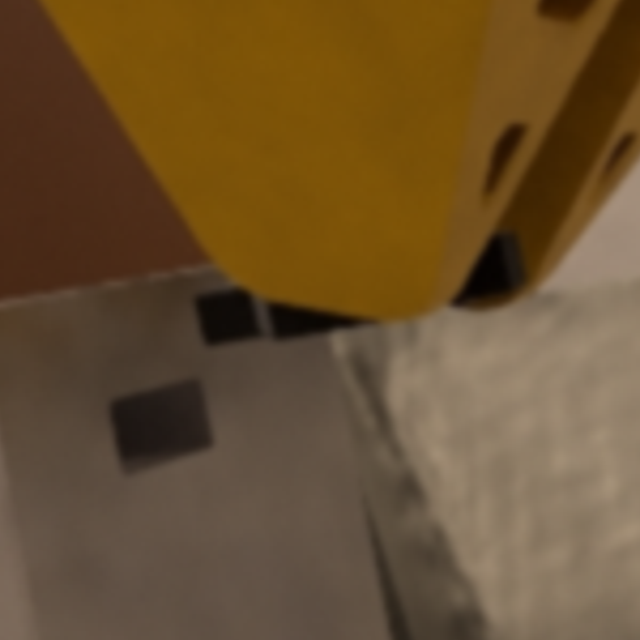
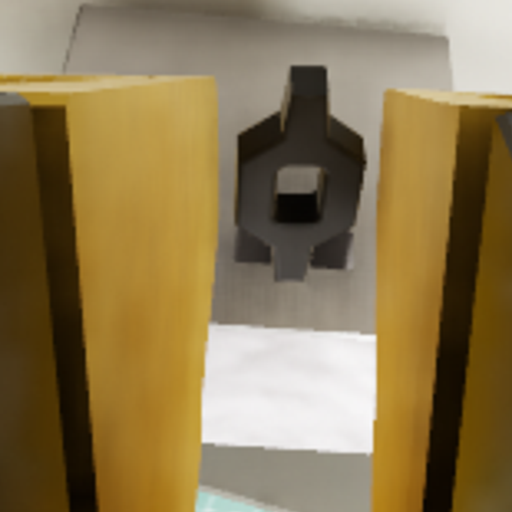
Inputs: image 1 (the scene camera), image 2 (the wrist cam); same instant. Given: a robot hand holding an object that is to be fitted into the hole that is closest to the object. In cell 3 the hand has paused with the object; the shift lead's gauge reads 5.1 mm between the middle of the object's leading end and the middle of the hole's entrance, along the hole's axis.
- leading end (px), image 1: x=209, y=317
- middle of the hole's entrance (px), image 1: x=163, y=424
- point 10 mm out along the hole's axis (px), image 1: x=280, y=405
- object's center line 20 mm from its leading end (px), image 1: x=459, y=270
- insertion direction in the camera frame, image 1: [-0.86, 0.19, 0.47]
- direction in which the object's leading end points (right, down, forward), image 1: [-0.87, 0.19, 0.46]
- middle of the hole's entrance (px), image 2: x=294, y=246
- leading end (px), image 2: x=288, y=267
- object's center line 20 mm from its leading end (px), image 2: x=305, y=114
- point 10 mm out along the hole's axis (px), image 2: x=303, y=180
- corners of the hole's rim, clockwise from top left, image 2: x=236, y=222, x=353, y=231, x=354, y=270, x=232, y=261
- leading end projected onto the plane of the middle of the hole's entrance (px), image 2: x=283, y=299
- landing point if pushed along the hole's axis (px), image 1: x=150, y=328

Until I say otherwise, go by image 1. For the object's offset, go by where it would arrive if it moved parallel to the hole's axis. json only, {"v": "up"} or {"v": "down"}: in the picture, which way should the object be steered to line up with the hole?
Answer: {"v": "down"}

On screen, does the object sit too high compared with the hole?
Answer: Yes

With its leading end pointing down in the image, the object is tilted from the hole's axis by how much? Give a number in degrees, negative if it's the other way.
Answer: -0.3

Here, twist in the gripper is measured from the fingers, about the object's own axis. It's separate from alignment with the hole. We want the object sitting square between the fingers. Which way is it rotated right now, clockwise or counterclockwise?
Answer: Right now it's rotated counterclockwise, by 5.4°.

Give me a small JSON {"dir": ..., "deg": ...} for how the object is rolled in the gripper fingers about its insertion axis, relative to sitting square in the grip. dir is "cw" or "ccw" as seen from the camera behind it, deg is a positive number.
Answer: {"dir": "ccw", "deg": 5.4}

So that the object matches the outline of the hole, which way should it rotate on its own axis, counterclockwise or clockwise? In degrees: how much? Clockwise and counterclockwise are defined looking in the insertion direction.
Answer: clockwise, 4.5°

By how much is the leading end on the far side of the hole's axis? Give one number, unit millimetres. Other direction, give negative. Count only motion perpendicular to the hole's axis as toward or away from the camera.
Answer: +0.5
